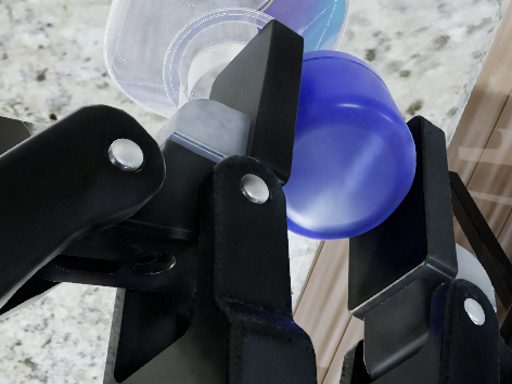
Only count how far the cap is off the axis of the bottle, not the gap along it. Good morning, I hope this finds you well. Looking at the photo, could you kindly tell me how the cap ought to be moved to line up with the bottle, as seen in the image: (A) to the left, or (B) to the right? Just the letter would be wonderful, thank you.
A

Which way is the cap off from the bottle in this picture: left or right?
right
